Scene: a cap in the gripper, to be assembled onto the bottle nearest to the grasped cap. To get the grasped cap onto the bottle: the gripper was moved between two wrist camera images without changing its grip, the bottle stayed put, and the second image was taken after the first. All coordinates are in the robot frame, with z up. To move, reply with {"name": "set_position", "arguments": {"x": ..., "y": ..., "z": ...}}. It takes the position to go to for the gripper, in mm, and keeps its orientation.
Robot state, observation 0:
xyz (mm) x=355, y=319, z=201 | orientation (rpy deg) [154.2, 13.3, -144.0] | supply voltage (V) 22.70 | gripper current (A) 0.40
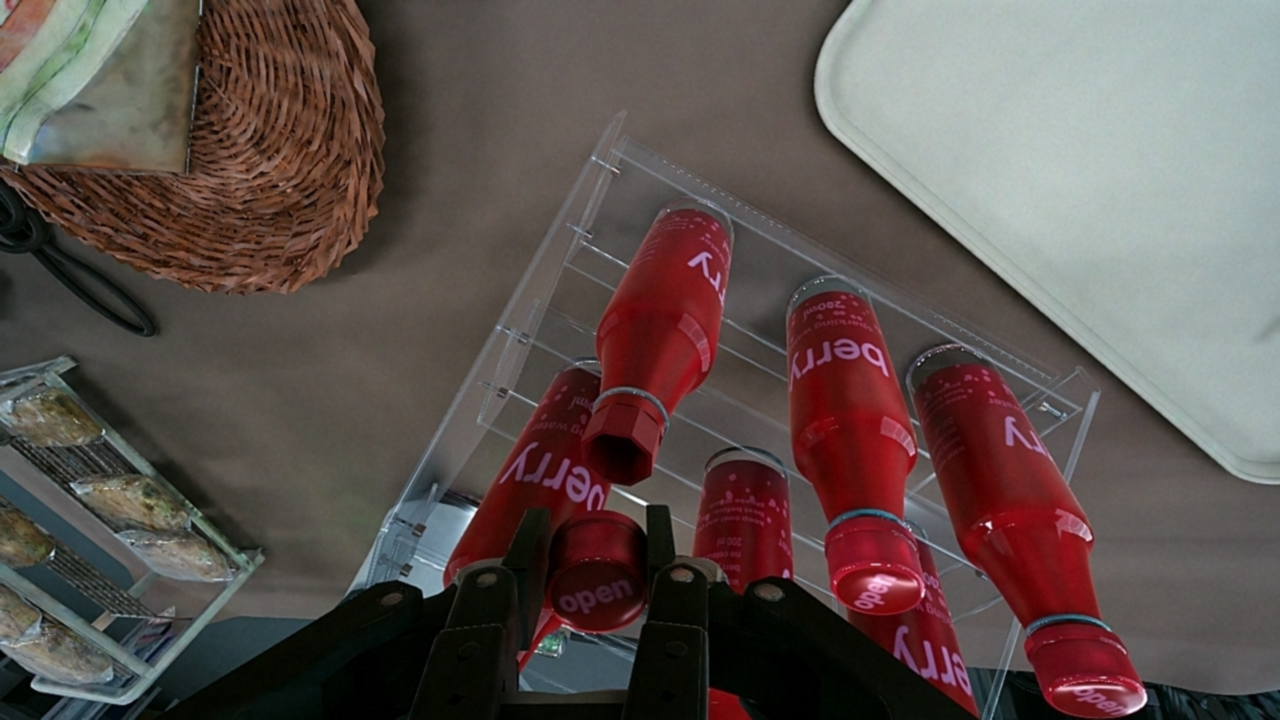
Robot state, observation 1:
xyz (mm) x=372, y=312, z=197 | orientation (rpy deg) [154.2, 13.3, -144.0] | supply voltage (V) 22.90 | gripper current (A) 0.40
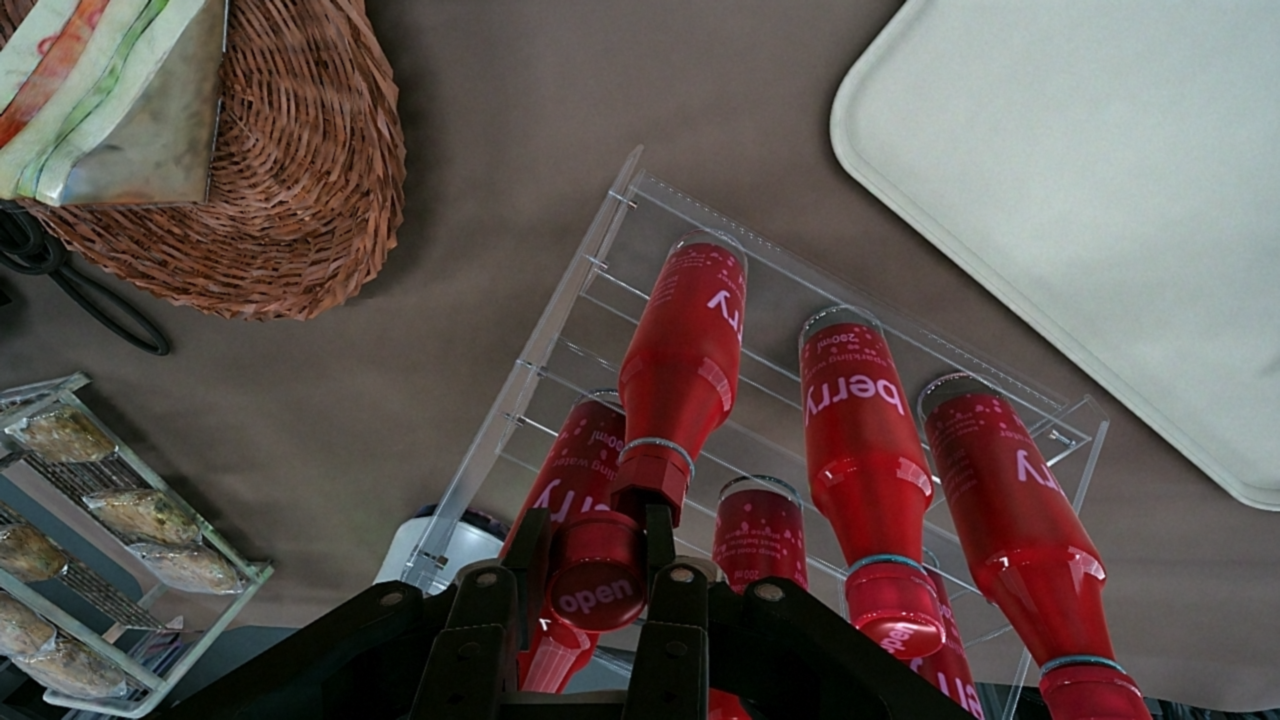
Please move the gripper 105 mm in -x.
{"name": "set_position", "arguments": {"x": 267, "y": 312, "z": 197}}
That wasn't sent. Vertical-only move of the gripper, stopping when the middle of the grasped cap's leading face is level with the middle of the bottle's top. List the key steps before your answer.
Now at x=372, y=312, z=197
Move by x=0, y=0, z=-16
x: 372 + 0 = 372
y: 312 + 0 = 312
z: 197 - 16 = 181
So: {"name": "set_position", "arguments": {"x": 372, "y": 312, "z": 181}}
